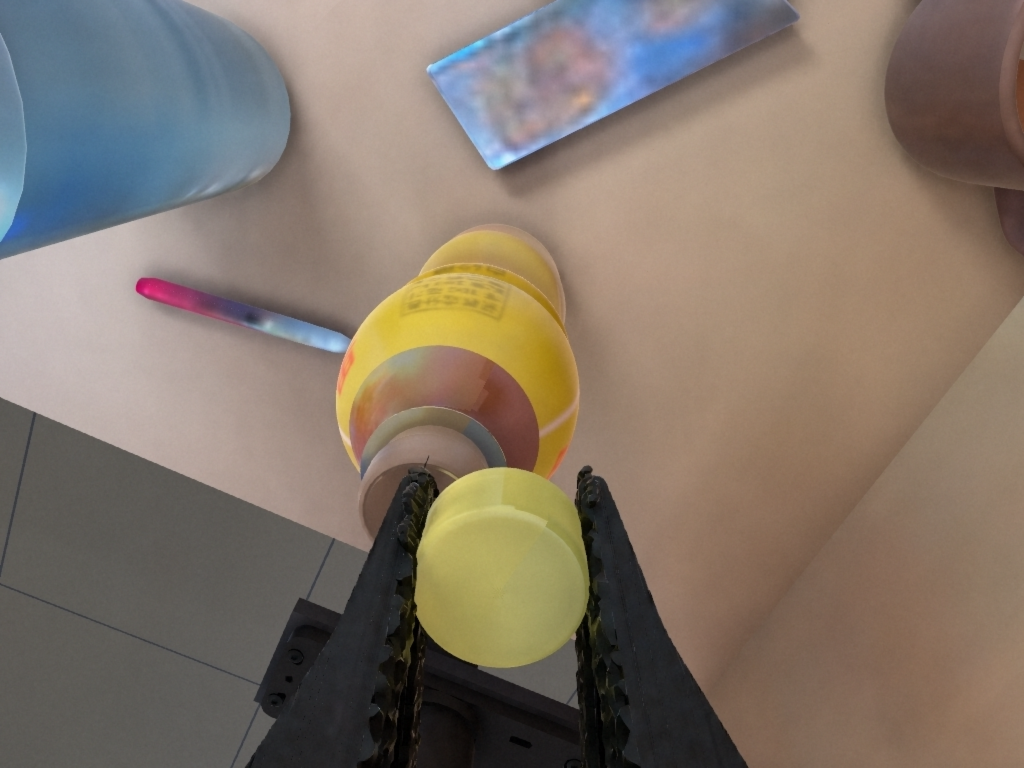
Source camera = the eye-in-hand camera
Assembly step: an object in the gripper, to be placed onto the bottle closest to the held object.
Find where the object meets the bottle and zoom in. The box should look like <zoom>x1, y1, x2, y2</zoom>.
<zoom>250, 280, 680, 710</zoom>
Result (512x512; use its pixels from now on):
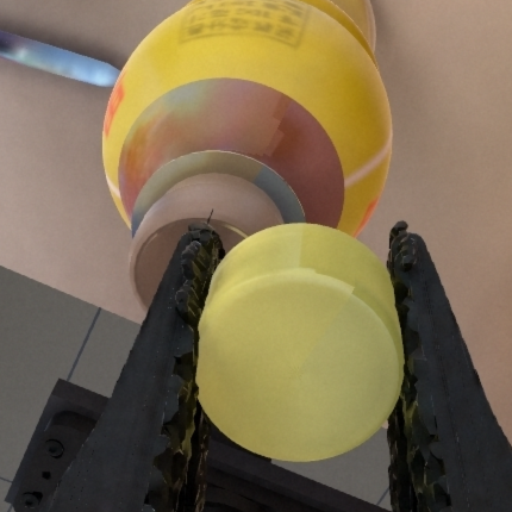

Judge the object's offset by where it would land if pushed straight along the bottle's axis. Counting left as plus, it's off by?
-16.7 mm

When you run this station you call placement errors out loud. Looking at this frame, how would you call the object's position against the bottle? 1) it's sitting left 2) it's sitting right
2

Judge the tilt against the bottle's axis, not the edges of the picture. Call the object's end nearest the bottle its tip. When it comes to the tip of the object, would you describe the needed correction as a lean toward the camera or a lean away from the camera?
Toward

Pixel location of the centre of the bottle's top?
x=203, y=280

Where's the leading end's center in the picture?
x=302, y=313

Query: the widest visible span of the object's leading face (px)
195 px

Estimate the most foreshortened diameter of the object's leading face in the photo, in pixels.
176 px

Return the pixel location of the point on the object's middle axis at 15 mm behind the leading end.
x=297, y=365

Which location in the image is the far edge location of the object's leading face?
x=282, y=396

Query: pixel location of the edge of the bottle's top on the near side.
x=215, y=215

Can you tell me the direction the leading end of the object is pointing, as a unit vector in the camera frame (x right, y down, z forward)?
[0.03, -0.24, 0.97]

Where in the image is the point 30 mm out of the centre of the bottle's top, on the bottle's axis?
x=161, y=406

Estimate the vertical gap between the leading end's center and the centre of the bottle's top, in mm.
7.1 mm

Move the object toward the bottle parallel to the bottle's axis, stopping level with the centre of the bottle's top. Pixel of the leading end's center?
x=304, y=287

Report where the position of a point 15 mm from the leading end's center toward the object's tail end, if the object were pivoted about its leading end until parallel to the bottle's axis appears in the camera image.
x=295, y=376
